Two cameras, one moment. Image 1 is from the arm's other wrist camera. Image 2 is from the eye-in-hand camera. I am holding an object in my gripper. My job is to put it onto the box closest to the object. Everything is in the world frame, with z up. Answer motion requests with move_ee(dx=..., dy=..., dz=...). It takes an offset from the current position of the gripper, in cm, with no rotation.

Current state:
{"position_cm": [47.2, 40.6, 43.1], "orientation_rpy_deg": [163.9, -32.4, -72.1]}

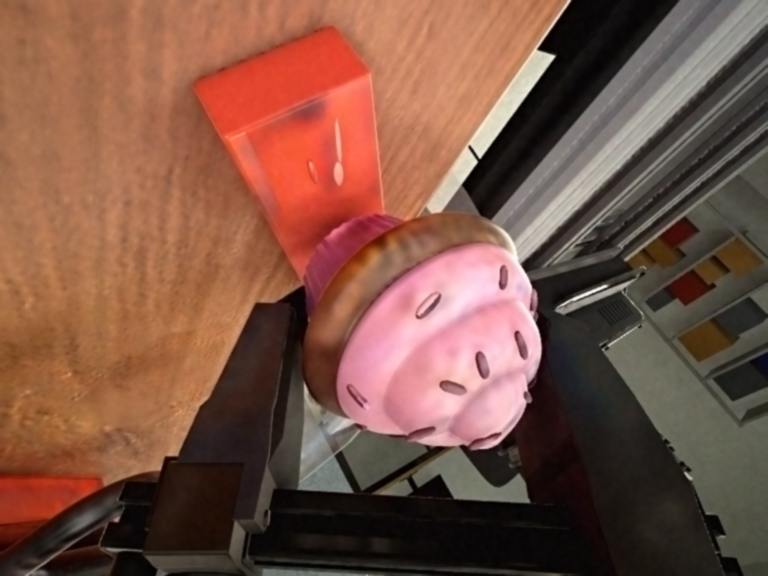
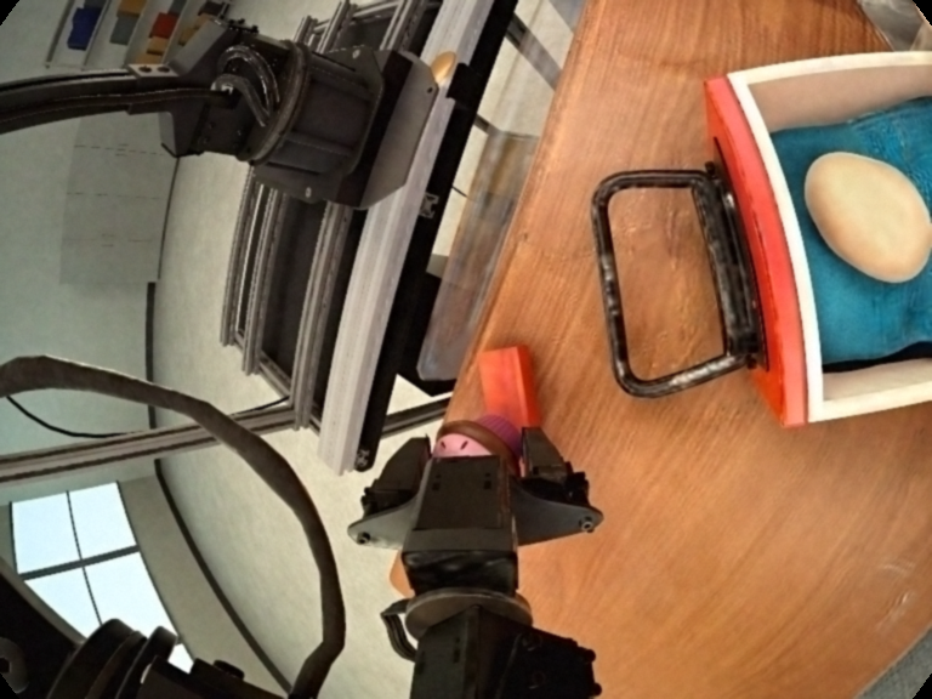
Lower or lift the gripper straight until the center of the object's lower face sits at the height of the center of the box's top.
move_ee(dx=0.0, dy=0.0, dz=-1.1)
